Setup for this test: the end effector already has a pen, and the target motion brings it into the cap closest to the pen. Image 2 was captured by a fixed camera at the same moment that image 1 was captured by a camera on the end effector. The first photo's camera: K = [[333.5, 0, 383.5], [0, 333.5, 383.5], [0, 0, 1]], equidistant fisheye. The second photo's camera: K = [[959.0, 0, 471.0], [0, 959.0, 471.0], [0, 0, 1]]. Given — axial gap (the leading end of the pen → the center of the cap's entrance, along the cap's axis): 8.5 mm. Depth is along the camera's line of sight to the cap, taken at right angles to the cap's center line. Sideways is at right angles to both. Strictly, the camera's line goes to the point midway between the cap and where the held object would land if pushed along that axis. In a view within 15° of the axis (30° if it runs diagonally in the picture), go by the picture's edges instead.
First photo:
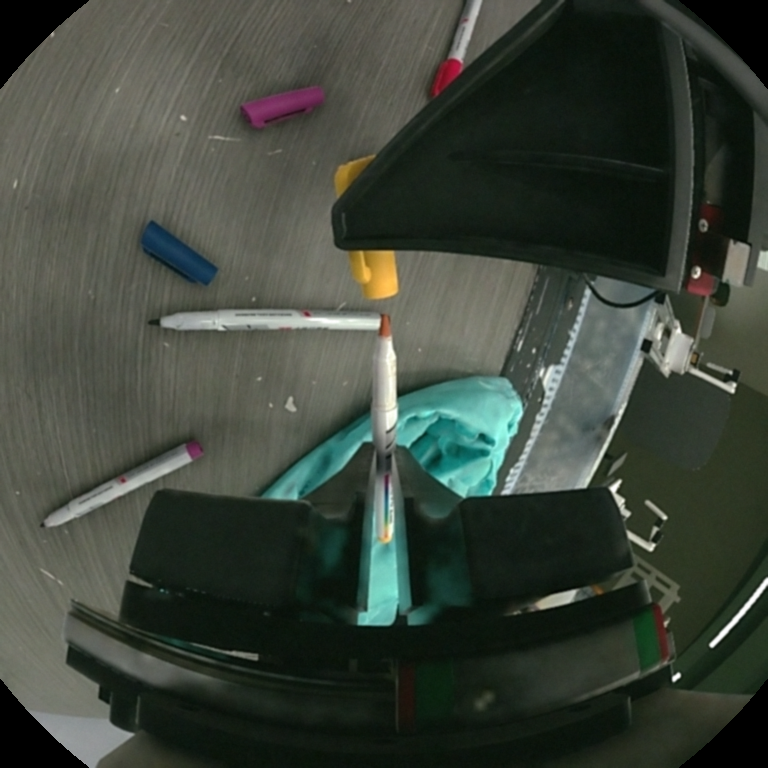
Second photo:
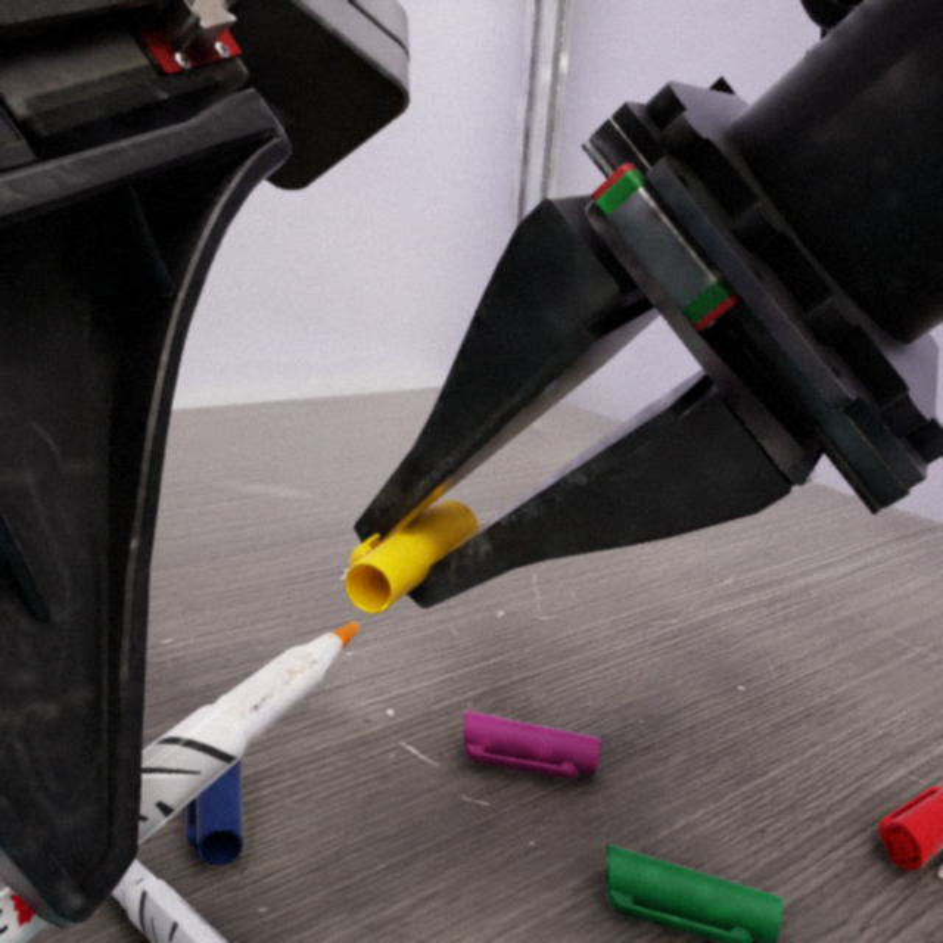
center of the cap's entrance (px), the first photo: (380, 293)
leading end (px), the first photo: (384, 314)
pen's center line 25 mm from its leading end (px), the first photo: (384, 378)
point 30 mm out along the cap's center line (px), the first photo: (393, 377)
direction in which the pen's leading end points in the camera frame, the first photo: [0.00, -0.83, -0.56]
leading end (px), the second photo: (356, 624)
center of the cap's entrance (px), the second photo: (368, 588)
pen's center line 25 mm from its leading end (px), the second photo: (268, 694)
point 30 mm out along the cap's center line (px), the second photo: (281, 654)
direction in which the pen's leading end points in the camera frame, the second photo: [0.48, -0.33, 0.81]
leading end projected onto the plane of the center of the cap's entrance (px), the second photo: (378, 607)
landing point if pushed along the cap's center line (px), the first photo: (380, 289)
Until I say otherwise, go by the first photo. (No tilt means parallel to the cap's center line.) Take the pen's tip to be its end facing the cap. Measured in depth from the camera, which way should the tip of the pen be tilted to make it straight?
Away from the camera
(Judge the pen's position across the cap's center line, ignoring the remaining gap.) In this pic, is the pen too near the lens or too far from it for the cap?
Too far
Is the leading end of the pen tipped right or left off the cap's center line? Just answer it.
right
